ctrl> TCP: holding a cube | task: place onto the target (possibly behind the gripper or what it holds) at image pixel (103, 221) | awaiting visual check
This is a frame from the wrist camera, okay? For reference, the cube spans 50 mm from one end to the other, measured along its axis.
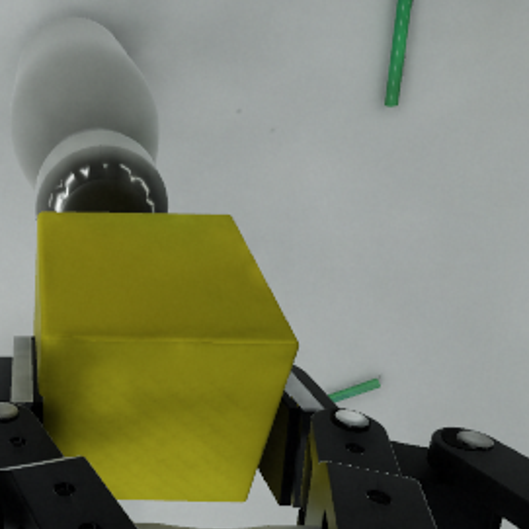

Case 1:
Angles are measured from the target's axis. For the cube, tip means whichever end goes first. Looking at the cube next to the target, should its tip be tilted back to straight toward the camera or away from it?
Its tip should be tilted back away from the camera.
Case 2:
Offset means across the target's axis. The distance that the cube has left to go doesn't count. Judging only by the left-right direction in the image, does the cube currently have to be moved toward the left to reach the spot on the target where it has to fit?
Yes
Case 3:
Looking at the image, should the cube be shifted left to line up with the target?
Yes
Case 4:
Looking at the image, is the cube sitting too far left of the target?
No
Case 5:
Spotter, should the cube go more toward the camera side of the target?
Yes
